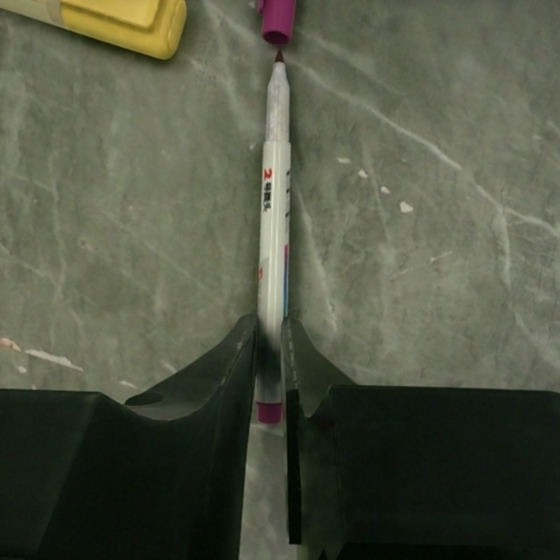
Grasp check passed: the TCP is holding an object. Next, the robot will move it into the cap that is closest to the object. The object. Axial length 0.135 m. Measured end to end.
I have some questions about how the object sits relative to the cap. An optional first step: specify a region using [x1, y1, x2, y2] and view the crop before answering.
[210, 10, 330, 130]
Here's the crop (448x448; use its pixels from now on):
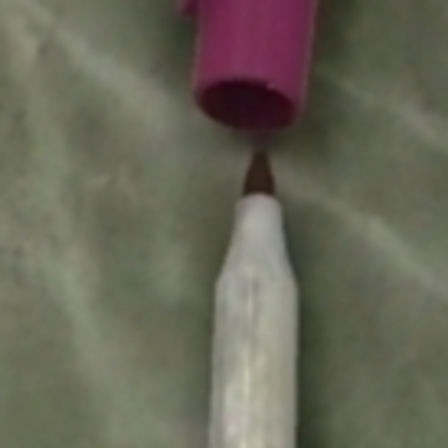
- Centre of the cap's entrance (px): [247, 105]
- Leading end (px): [260, 151]
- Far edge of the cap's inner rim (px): [245, 128]
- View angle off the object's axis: 59°
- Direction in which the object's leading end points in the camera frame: [0.03, -1.00, 0.03]
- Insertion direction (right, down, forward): [0.11, -0.99, -0.08]
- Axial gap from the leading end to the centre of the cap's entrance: 3.4 mm
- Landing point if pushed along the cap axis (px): [264, 116]
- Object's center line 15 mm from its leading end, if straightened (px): [243, 306]
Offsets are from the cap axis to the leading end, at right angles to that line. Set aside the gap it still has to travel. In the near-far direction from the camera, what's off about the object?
It's too far from the camera.
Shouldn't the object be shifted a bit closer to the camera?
Yes
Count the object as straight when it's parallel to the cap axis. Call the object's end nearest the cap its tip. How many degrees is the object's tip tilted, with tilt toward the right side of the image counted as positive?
-4°
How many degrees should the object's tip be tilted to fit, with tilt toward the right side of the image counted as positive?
4°
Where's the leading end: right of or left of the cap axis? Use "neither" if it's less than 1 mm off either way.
Right
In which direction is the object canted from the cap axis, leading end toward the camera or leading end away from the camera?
Away
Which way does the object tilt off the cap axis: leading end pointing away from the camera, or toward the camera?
Away
